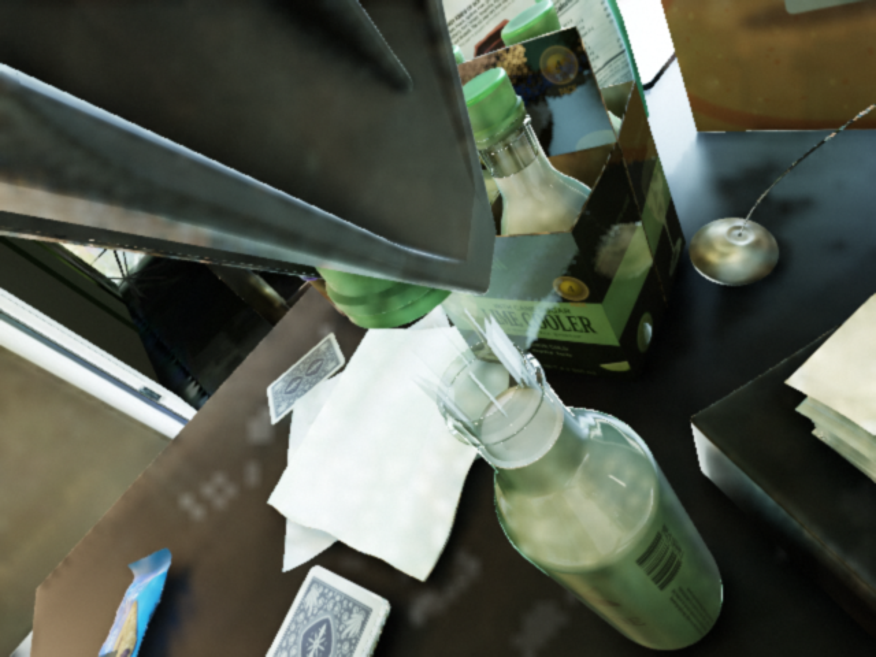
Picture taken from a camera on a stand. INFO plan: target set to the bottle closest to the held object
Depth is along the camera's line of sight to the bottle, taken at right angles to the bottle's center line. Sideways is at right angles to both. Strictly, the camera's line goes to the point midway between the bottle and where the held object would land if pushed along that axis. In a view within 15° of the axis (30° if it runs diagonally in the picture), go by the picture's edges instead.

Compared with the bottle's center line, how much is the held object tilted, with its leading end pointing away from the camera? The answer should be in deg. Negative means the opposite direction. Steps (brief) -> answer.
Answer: Leading end at (405, 280)
10 mm back along its center line: (380, 238)
If it were straight, that would be at (373, 241)
The difference has a component of 1.7 px toward the camera
At about 2.23 px/mm, that's 1.7 / 2.23 = 0.8 mm
Its tail end leans asin(0.8 / 10) = 5° that way, so its leading end points away from the camera
So: 5
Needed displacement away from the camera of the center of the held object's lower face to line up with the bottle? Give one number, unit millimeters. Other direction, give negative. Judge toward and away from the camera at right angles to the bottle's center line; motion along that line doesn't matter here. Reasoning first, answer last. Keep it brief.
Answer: Leading end at (405, 280), bottle at (449, 346)
Gap along the axis ≈ 17.8 mm
Pushed straight on, it lands at (454, 337)
Its miss has a component of 3.8 px away from the camera
Scale that way ≈ 2.91 px/mm
Offset = 3.8 / 2.91 = 1.3 mm
So: -1.3
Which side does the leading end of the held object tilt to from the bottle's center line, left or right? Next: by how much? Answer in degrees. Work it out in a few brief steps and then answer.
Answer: Leading end at (405, 280)
10 mm back along its center line: (380, 238)
If it were straight, that would be at (373, 241)
The difference has a component of 7.9 px right
At about 5.67 px/mm, that's 7.9 / 5.67 = 1.4 mm
Its tail end leans asin(1.4 / 10) = 8° that way, so its leading end points left
So: left, 8 degrees
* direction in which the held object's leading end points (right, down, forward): [0.40, 0.67, 0.63]
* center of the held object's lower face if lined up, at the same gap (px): (400, 289)
